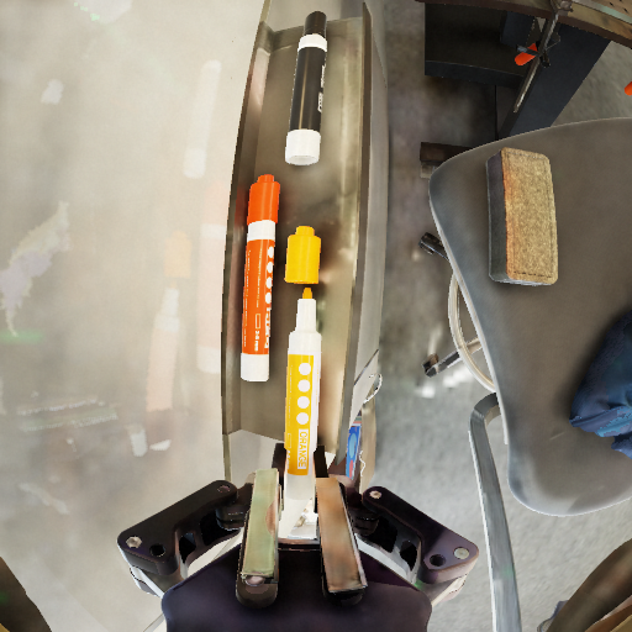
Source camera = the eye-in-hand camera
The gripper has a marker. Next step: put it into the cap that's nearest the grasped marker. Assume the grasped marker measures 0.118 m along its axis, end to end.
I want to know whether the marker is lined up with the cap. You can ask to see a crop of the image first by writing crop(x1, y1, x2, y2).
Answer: crop(240, 220, 370, 350)
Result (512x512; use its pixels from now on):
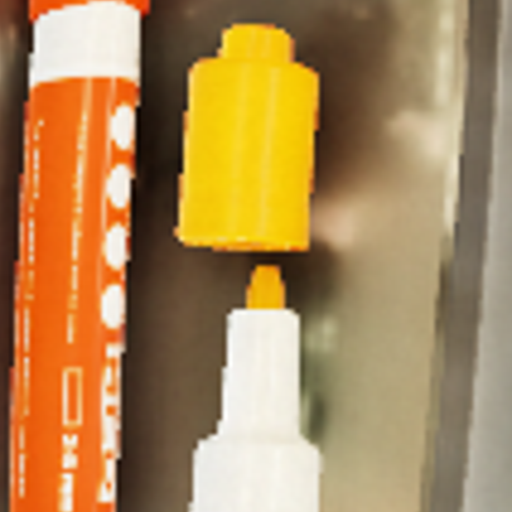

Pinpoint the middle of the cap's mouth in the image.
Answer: (242, 245)

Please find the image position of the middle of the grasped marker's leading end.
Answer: (267, 268)

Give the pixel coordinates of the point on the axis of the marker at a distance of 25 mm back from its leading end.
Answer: (259, 449)

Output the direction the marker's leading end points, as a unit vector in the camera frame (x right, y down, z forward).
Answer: [0.04, -0.99, 0.12]

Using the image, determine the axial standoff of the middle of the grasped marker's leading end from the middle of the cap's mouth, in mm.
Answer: 3 mm

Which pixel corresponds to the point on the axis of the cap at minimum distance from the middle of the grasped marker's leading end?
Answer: (240, 266)

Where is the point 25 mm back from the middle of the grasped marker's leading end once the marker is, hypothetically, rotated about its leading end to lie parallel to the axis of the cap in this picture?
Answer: (254, 449)

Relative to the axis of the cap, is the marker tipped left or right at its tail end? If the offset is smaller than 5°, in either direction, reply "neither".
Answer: neither

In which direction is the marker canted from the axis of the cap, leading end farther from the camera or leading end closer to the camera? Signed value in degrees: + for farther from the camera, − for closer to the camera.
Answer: 9

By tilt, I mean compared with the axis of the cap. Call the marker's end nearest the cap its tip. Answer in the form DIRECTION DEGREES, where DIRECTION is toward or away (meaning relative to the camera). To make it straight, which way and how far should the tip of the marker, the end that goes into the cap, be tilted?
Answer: toward 9
